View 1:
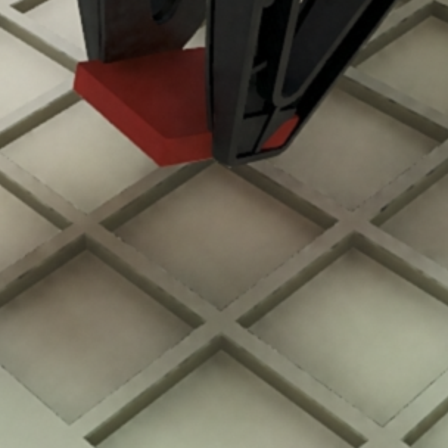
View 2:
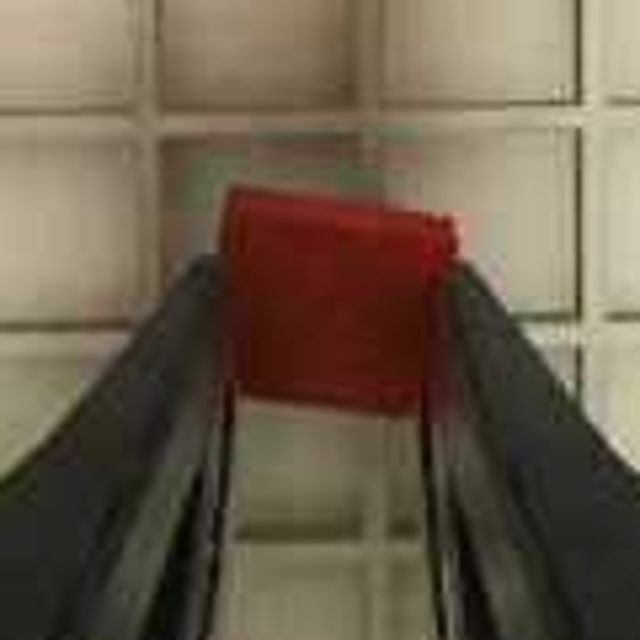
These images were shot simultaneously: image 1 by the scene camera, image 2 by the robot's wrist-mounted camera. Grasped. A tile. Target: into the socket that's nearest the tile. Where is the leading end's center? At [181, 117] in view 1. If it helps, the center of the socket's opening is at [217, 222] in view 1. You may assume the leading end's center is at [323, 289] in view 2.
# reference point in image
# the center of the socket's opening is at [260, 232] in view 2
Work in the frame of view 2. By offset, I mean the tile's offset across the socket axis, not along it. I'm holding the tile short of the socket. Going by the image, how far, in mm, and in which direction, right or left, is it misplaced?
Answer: 8.4 mm, right

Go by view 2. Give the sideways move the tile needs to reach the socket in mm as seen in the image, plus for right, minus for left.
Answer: -8.4 mm

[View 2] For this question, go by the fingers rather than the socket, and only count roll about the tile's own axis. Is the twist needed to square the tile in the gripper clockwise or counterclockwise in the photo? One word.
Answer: counterclockwise

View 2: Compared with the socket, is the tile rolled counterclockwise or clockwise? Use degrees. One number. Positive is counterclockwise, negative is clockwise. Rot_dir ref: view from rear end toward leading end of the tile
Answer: -11

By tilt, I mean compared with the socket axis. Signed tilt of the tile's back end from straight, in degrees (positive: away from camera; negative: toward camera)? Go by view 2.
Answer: +17°

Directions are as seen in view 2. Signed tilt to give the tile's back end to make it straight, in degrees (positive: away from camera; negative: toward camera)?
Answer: -17°
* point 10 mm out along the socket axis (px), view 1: [217, 174]
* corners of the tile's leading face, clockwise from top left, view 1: [70, 89], [199, 72], [294, 145], [159, 169]
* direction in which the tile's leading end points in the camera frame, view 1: [-0.15, 0.85, 0.50]
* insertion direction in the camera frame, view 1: [0.08, 0.75, 0.66]
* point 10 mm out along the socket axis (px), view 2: [254, 262]
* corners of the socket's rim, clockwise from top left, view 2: [159, 136], [359, 133], [361, 327], [163, 330]
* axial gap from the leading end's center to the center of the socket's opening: 16.3 mm
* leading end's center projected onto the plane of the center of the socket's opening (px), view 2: [324, 236]
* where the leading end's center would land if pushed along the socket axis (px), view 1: [183, 195]

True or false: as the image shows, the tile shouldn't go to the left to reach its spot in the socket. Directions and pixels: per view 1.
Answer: True

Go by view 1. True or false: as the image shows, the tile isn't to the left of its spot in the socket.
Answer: False

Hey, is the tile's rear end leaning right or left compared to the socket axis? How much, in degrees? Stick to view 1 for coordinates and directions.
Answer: right, 12°
